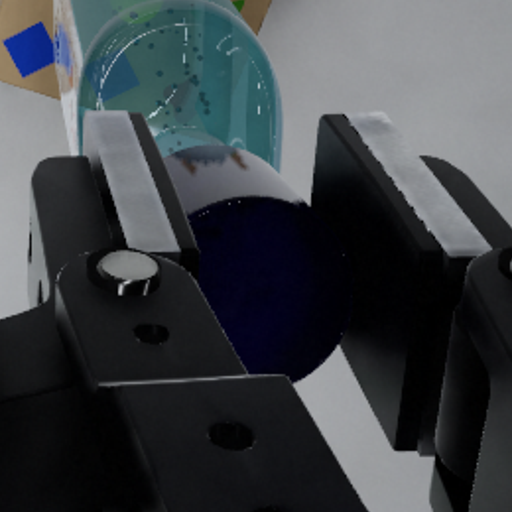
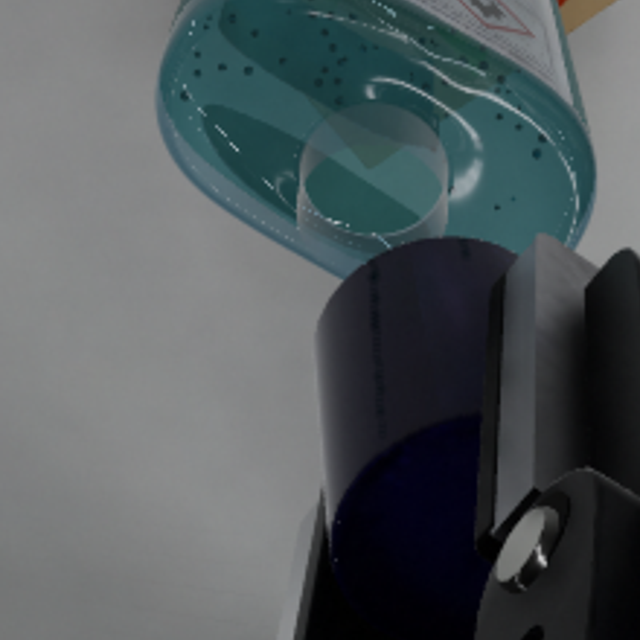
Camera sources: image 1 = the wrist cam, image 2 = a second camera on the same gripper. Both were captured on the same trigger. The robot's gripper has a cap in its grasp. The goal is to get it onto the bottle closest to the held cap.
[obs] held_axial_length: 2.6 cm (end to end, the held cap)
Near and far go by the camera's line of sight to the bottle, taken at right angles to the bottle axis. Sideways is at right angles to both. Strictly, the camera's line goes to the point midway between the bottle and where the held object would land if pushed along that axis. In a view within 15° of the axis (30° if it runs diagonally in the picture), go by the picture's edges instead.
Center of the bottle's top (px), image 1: (189, 179)
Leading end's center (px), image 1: (207, 230)
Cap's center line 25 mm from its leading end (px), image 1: (246, 295)
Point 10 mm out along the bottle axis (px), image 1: (198, 205)
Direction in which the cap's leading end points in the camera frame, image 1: [0.03, -0.26, 0.96]
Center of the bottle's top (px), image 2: (371, 173)
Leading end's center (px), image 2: (439, 342)
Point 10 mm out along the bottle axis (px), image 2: (370, 215)
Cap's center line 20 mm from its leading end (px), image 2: (469, 487)
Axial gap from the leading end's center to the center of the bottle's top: 32.3 mm
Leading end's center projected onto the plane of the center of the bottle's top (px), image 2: (433, 186)
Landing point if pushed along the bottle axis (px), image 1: (174, 140)

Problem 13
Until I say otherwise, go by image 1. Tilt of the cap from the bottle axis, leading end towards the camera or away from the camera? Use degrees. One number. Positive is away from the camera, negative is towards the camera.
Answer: 6.8

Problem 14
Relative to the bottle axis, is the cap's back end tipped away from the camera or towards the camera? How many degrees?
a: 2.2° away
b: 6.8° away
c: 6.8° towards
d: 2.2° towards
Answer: c

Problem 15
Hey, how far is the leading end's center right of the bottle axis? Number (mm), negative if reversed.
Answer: 0.0

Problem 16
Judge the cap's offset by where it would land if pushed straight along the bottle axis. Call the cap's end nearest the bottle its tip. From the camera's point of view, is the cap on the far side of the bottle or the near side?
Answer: The near side

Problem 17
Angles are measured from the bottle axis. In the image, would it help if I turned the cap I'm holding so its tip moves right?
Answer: Yes

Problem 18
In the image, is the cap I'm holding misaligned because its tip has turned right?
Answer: No

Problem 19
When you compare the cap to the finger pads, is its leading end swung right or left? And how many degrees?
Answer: Right, 1.9°

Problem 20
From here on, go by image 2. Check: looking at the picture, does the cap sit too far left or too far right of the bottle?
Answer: Too far right

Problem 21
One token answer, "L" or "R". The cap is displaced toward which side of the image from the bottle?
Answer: R
